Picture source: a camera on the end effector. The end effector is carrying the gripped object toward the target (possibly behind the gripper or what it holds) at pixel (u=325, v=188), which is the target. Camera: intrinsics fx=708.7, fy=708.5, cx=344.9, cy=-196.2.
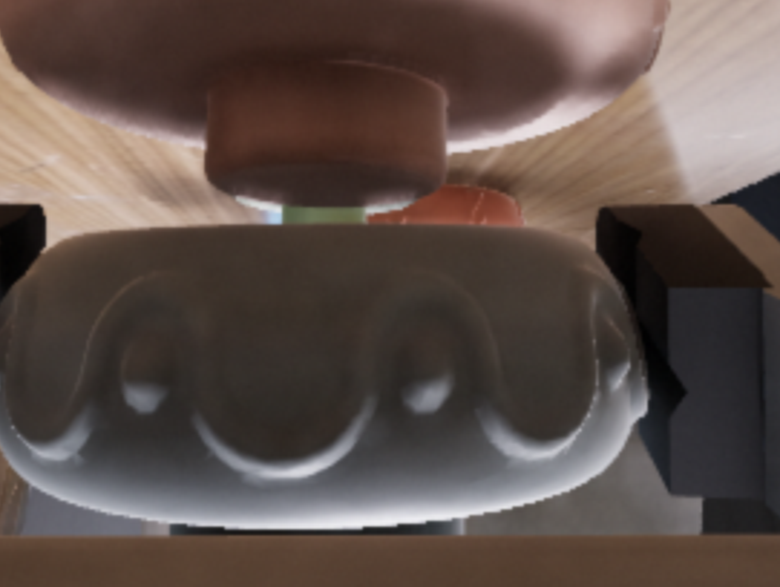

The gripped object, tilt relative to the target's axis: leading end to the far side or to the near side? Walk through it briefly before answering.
Leading end at (320, 235)
20 mm back along its center line: (317, 491)
If it were straight, that would be at (312, 495)
The difference has a component of 2.7 px to the far side
At about 1.44 px/mm, that's 2.7 / 1.44 = 1.9 mm
Its rear end leans asin(1.9 / 20) = 5° that way, so its leading end points to the near side
So: Near side
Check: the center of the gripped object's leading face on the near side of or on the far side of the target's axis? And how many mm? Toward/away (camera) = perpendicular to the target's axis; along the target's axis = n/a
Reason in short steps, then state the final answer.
Leading end at (320, 235), target at (325, 188)
Gap along the axis ≈ 3.7 mm
Pushed straight on, it lands at (321, 197)
Its miss has a component of 8.7 px to the far side
Scale that way ≈ 1.85 px/mm
Offset = 8.7 / 1.85 = 4.7 mm
So: Far side, 4.7 mm
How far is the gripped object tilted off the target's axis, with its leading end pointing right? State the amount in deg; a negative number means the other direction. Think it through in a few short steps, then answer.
Leading end at (320, 235)
20 mm back along its center line: (317, 491)
If it were straight, that would be at (312, 495)
The difference has a component of 5.1 px right
At about 11.05 px/mm, that's 5.1 / 11.05 = 0.5 mm
Its rear end leans asin(0.5 / 20) = 1° that way, so its leading end points left
So: -1
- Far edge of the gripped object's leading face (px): (320, 244)
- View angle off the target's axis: 80°
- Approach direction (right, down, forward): [0.01, -0.78, 0.63]
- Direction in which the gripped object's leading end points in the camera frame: [-0.01, -0.83, 0.55]
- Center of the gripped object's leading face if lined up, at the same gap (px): (324, 228)
